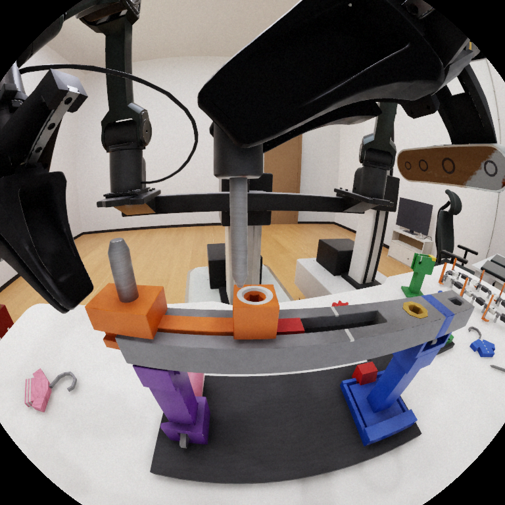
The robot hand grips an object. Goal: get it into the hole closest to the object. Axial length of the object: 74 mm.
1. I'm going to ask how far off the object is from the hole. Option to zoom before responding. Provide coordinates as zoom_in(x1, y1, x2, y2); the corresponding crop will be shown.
zoom_in(180, 180, 320, 320)
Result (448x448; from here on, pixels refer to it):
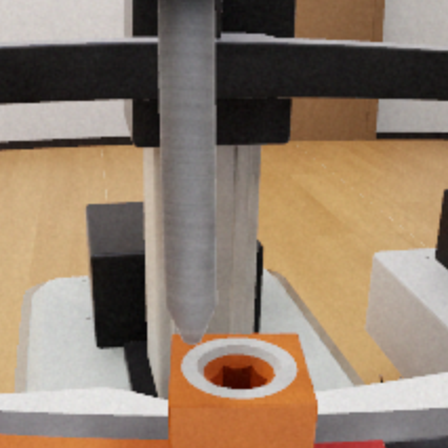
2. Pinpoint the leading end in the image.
[192, 342]
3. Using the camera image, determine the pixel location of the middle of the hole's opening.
[239, 366]
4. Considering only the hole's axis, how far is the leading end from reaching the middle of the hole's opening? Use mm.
6 mm
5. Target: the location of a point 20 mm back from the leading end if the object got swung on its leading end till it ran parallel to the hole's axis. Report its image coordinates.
[193, 179]
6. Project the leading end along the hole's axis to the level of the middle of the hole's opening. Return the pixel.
[192, 386]
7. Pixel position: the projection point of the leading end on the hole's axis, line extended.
[241, 323]
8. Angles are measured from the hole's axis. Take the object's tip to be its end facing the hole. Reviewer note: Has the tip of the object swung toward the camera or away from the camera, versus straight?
The tip has swung 4° toward the camera.
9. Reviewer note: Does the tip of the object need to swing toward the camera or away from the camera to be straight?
The tip needs to swing 4° away from the camera.
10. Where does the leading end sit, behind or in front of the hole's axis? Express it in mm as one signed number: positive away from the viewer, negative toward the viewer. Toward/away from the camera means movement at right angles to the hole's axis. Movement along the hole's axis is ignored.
-5
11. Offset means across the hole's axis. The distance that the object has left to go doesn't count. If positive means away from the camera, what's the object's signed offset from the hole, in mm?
-5 mm
